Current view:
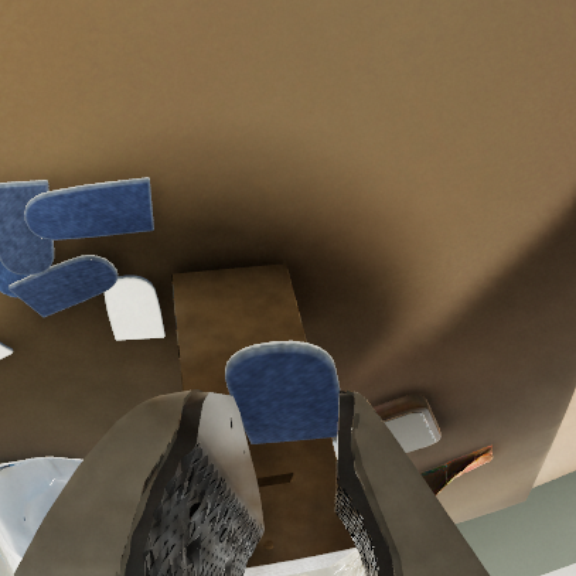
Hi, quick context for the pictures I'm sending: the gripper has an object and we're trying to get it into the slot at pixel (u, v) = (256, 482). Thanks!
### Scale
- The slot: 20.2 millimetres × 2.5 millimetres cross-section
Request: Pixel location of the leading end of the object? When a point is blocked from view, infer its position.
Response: (297, 437)
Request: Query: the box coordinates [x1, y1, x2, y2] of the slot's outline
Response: [217, 472, 295, 492]
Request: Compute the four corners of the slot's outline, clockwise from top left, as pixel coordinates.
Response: (217, 483), (294, 472), (295, 481), (218, 492)
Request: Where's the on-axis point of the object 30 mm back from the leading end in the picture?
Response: (278, 368)
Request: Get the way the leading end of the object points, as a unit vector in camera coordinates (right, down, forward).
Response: [0.13, 0.59, 0.80]
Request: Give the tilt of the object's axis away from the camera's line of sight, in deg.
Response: 21.8 deg
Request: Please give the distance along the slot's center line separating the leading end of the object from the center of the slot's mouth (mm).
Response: 30 mm
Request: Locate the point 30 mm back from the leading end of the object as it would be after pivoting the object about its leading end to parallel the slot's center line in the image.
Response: (320, 367)
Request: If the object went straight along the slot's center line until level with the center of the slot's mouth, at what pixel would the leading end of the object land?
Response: (282, 477)
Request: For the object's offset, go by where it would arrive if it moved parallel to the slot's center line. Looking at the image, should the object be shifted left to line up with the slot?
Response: Yes
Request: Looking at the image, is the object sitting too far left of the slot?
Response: No
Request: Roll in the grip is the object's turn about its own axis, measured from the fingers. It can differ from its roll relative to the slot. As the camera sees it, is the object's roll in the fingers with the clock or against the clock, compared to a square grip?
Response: against the clock
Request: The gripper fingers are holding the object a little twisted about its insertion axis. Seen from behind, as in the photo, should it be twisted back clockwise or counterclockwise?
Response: Clockwise
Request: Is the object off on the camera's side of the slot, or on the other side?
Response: the other side
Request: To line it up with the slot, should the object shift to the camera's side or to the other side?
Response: the camera's side
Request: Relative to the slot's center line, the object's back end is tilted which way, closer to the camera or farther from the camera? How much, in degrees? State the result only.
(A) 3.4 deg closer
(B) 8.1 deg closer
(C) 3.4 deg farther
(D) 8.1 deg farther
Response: A
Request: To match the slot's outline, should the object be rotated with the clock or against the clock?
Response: against
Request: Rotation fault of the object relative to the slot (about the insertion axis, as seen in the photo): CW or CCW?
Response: CW
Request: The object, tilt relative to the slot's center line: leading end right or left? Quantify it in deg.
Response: Right, 12.3 deg
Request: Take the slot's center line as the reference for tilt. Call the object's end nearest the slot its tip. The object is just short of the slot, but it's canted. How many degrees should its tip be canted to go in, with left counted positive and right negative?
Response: +12.3°
